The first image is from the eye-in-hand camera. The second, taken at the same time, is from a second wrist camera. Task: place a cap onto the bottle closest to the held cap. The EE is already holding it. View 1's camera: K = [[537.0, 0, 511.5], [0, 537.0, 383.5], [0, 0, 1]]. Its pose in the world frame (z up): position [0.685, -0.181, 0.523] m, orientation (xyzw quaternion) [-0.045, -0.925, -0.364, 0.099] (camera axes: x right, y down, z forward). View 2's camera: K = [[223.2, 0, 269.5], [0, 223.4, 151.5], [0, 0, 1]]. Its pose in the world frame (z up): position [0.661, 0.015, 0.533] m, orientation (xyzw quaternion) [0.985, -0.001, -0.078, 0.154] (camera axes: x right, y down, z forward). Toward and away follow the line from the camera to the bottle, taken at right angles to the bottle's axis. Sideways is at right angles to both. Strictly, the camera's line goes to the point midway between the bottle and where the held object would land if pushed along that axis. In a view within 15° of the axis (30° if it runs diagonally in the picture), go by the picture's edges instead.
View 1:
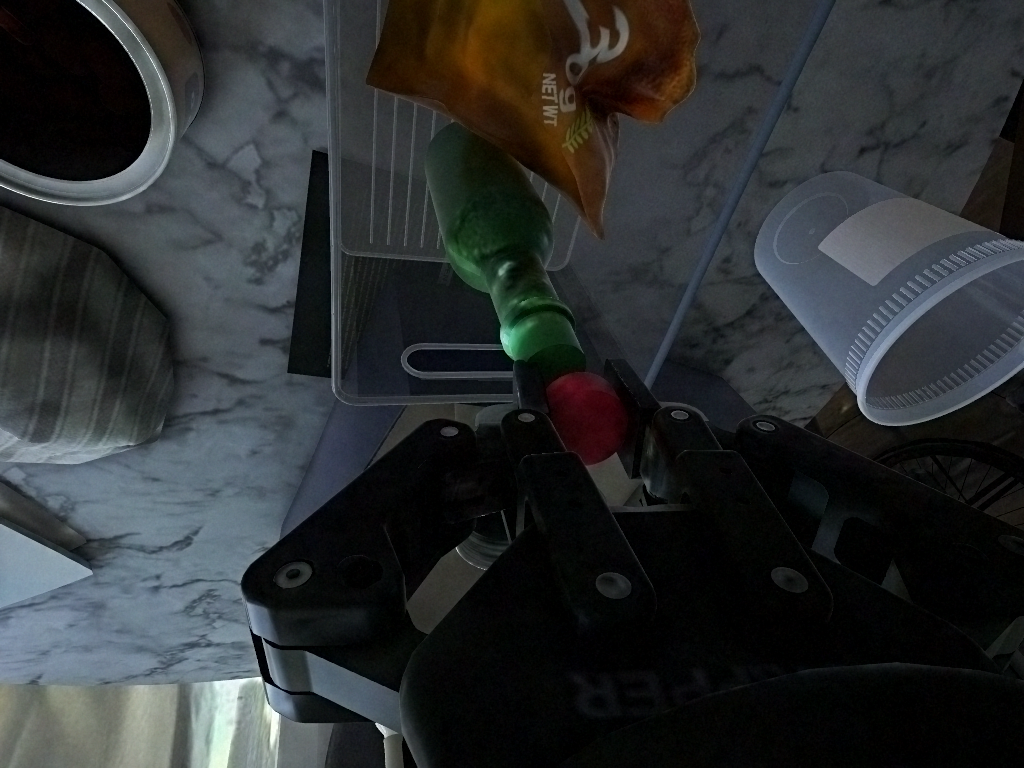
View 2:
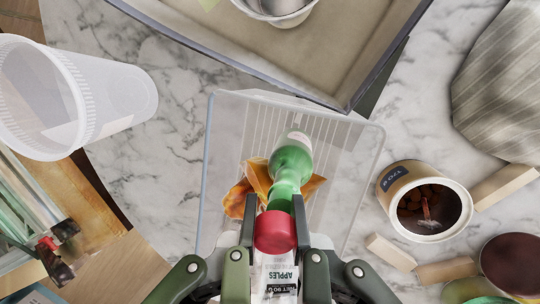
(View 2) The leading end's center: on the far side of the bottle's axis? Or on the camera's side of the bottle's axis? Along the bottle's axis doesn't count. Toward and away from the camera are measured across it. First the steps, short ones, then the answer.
View 2: leading end at (274, 222), bottle at (281, 212)
View 1: leading end at (577, 408), bottle at (554, 370)
Let g be the gap along the axis, d the offset away from view 2's camera, and s the offset to the right in view 2
s ≈ -3.2 mm
In view 2 it looks 6.9 mm out along the axis: 0.55 g + 0.84 d + 0.02 s = 6.9
In view 1 it looks 12.9 mm out along the axis: 0.7 g - 0.62 d - 0.35 s = 12.9
Solving: g = 15.3 mm, d = -1.7 mm
Answer: Camera's side
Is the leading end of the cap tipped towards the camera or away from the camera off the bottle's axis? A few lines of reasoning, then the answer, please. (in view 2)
Leading end at (274, 222)
10 mm back along its center line: (274, 237)
If it were straight, that would be at (272, 233)
The difference has a component of 4.1 px away from the camera
At about 1.46 px/mm, that's 4.1 / 1.46 = 2.8 mm
Its tail end leans asin(2.8 / 10) = 16° that way, so its leading end points towards the camera
Answer: Towards
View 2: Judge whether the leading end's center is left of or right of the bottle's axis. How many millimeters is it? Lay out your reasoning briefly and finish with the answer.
Leading end at (274, 222), bottle at (281, 212)
Gap along the axis ≈ 15.3 mm
Pushed straight on, it lands at (277, 209)
Its miss has a component of 4.7 px left
Scale that way ≈ 1.5 px/mm
Offset = 4.7 / 1.5 = 3.1 mm
Answer: 3.1 mm left
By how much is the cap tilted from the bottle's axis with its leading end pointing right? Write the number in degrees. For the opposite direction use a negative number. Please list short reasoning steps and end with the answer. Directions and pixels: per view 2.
Leading end at (274, 222)
10 mm back along its center line: (274, 237)
If it were straight, that would be at (272, 233)
The difference has a component of 2.8 px right
At about 1.77 px/mm, that's 2.8 / 1.77 = 1.6 mm
Its tail end leans asin(1.6 / 10) = 9° that way, so its leading end points left
Answer: -9
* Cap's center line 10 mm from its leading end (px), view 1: (584, 424)
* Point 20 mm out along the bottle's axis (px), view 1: (573, 416)
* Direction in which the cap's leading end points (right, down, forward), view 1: [-0.10, -0.42, 0.90]
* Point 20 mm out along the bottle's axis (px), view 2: (278, 231)
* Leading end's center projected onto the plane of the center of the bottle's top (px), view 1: (562, 374)
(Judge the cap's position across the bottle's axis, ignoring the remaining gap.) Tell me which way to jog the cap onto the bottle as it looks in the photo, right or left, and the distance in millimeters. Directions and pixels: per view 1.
Left, 1.9 millimeters
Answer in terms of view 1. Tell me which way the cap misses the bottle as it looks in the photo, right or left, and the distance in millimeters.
Right, 1.9 millimeters
